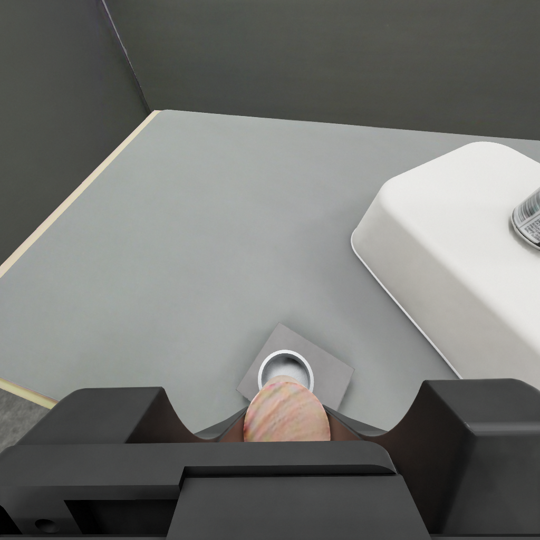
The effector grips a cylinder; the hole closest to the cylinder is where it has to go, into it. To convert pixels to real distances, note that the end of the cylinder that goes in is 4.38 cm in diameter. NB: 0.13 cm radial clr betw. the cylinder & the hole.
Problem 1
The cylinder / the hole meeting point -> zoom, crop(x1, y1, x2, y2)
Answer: crop(170, 310, 380, 520)
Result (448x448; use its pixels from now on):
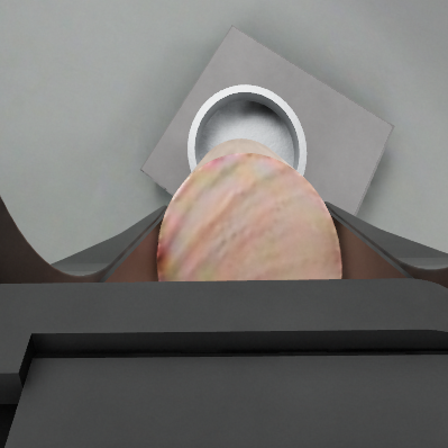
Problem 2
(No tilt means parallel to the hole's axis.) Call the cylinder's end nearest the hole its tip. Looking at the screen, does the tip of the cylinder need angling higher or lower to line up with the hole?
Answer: Lower
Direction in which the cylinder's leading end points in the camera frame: [0.04, 0.40, 0.92]
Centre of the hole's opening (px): [246, 147]
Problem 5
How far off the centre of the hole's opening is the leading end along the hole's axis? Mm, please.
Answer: Hard to tell from nearly end-on: about 0 to 15 mm. A look from the side would help.
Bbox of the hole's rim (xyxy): [194, 92, 299, 208]
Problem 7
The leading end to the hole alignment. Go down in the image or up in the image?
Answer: Up
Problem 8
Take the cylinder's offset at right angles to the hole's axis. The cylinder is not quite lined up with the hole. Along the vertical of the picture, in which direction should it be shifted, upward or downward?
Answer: Upward
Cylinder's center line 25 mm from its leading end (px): [243, 206]
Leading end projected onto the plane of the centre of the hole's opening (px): [242, 196]
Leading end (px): [242, 196]
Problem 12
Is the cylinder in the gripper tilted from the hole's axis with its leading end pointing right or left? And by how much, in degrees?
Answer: 1° left
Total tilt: 6°
